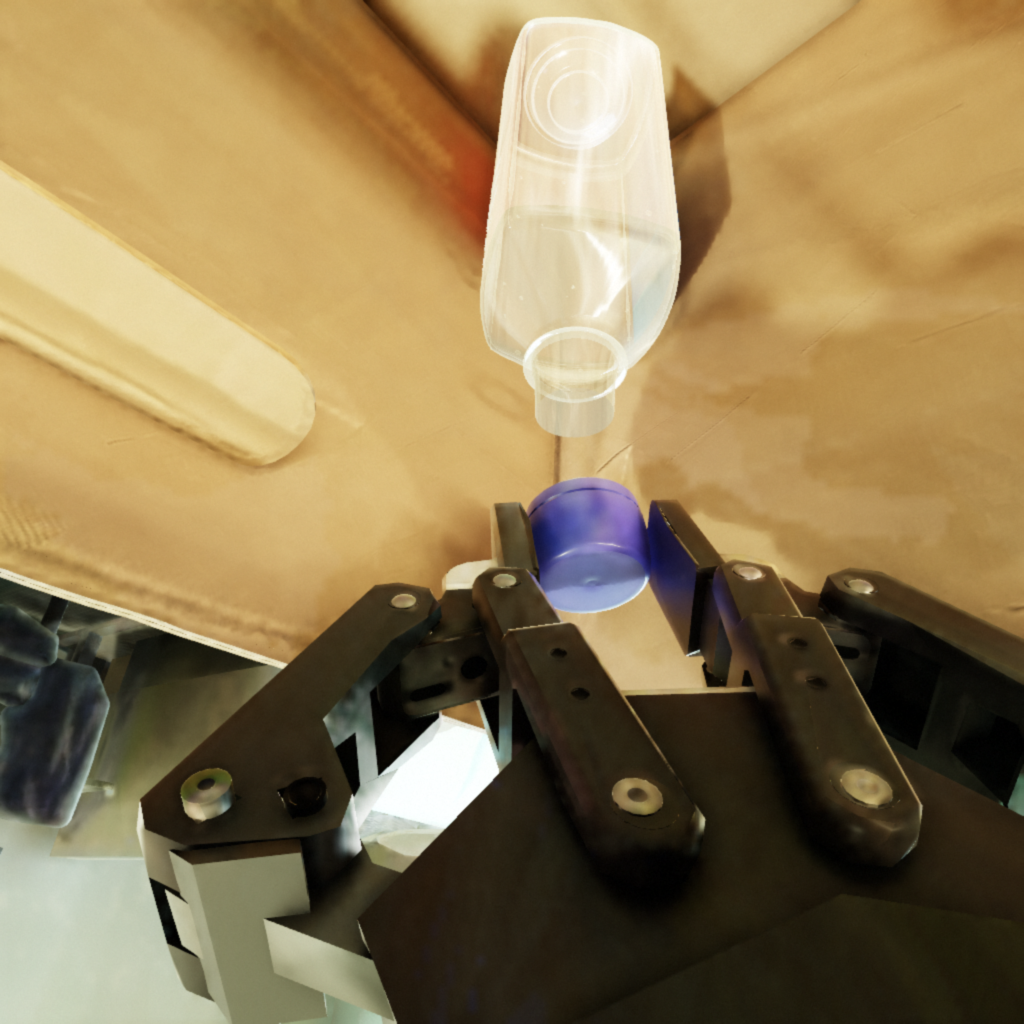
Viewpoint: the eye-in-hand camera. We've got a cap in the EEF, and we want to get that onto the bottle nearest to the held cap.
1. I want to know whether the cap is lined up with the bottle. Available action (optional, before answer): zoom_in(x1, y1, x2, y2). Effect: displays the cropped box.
zoom_in(490, 270, 820, 600)
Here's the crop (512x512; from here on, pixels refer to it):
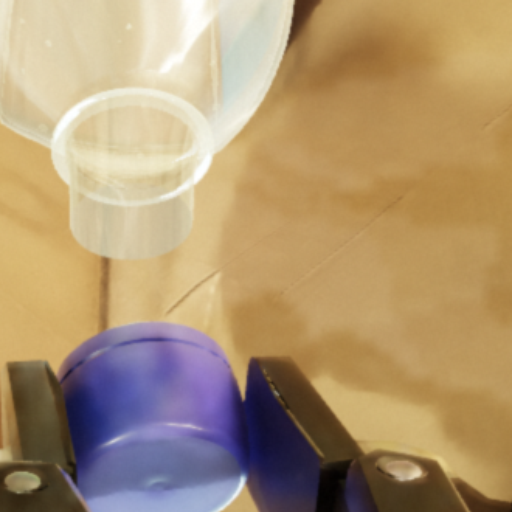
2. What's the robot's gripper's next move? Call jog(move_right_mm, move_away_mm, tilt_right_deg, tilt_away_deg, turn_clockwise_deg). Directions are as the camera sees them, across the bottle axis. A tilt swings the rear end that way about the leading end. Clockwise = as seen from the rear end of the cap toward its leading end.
jog(-2.0, 3.9, -7, 9, 0)
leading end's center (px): (141, 380)
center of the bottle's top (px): (130, 224)
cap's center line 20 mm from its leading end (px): (157, 477)
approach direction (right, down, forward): [0.06, -0.85, 0.52]
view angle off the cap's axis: 50°
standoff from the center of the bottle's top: 37 mm
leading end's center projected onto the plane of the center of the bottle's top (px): (141, 210)
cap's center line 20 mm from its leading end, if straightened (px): (140, 488)
